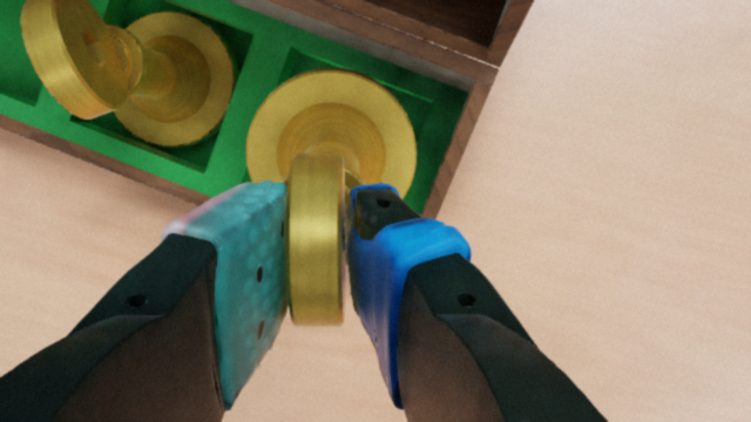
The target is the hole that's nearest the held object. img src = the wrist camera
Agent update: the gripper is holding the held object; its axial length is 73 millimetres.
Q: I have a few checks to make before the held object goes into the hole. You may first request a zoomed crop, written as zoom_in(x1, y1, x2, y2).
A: zoom_in(170, 0, 540, 370)
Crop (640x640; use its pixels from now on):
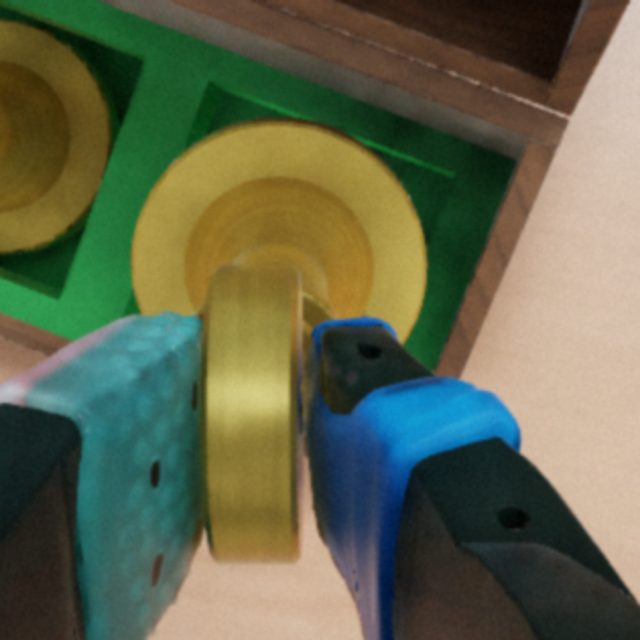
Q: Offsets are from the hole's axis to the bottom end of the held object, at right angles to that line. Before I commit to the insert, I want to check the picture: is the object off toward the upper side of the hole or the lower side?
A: It's off toward the lower side in the picture.
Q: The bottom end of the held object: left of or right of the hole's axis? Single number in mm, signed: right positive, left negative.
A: 3.7
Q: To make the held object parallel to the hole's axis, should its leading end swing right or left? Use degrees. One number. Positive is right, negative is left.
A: 6
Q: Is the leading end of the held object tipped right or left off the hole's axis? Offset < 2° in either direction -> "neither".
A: left
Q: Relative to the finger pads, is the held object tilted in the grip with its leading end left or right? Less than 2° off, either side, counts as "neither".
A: neither
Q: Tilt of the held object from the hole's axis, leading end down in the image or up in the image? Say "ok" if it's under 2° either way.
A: up
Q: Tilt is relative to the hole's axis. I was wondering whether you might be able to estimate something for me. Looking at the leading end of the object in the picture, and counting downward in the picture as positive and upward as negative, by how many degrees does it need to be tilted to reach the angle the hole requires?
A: +14°
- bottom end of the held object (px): [281, 260]
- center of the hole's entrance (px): [284, 250]
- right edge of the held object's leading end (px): [424, 256]
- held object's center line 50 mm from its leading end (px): [262, 381]
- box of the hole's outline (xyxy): [118, 77, 456, 420]
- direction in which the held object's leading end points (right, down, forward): [-0.02, -0.33, 0.95]
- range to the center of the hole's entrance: 20.0 cm
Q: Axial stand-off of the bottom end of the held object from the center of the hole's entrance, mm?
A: Unclear when looking along the axis: roughly 11 to 32 mm. A look from the side would settle it.
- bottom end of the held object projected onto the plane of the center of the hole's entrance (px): [307, 260]
